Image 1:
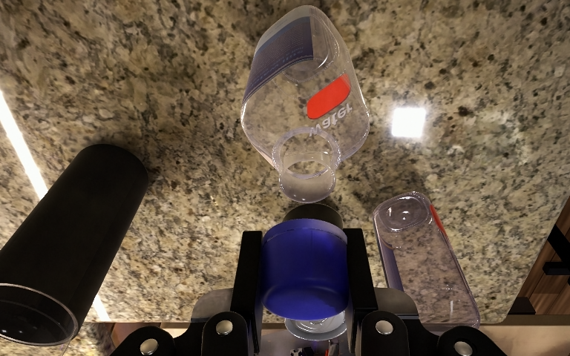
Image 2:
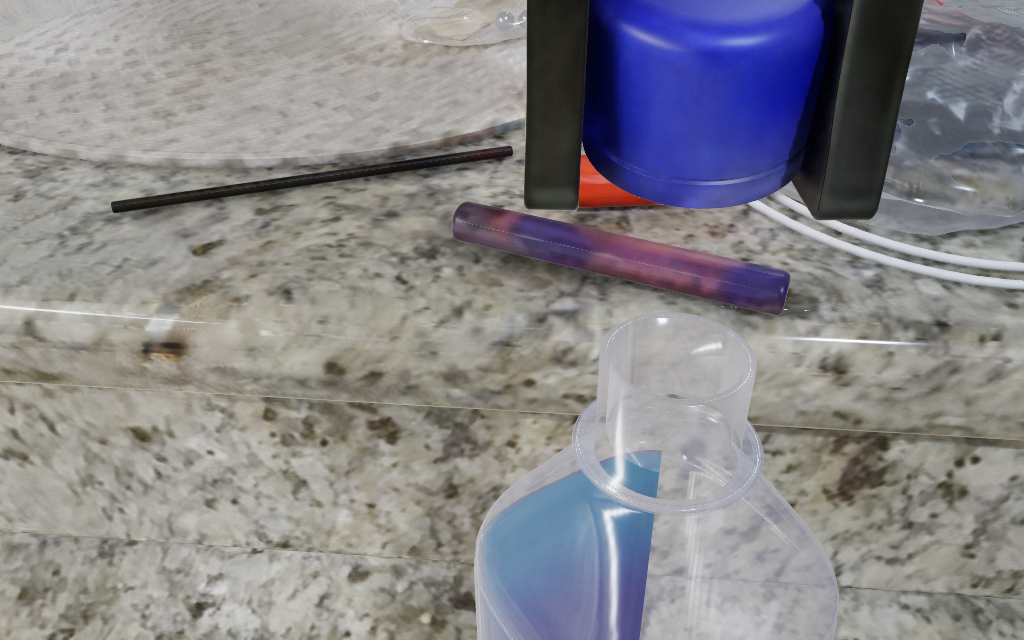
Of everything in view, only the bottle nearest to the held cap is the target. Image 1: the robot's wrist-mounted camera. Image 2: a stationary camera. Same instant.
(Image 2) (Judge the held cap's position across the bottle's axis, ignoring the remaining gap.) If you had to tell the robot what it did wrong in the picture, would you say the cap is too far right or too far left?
I'd say it's too far left.
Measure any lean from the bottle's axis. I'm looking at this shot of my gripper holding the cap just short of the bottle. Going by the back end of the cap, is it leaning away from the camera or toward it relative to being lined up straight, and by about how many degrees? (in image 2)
Toward the camera, 12°
